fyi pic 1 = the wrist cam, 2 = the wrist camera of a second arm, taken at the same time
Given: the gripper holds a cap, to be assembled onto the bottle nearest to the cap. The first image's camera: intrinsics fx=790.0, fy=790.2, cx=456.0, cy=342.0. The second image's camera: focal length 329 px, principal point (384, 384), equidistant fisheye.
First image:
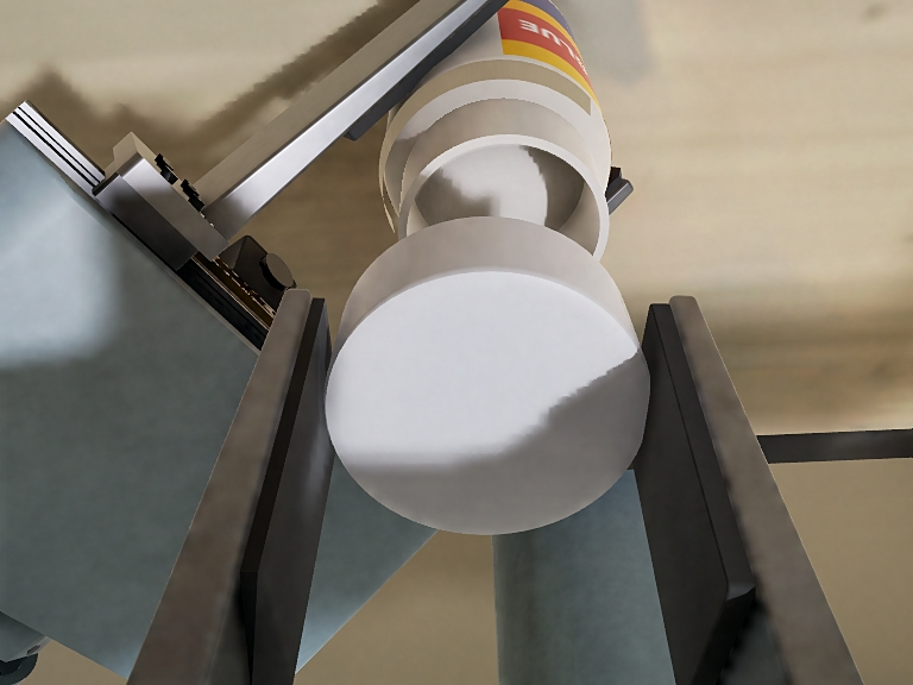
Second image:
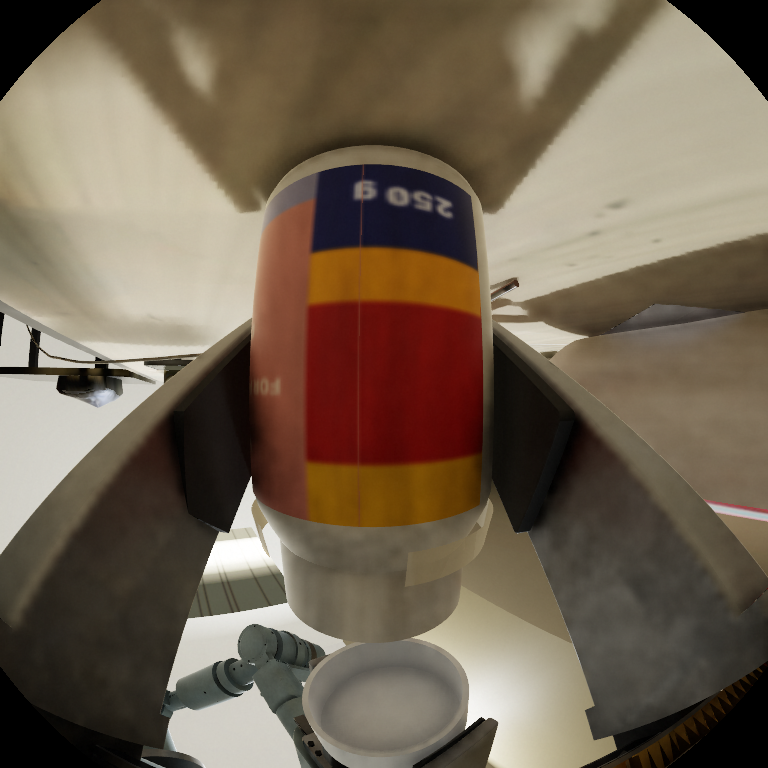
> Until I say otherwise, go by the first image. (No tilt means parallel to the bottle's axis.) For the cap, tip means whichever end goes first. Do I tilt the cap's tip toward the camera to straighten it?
Yes.
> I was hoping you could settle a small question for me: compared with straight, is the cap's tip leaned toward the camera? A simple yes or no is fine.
No
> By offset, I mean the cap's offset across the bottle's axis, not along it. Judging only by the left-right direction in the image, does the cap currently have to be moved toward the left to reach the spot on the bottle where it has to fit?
No
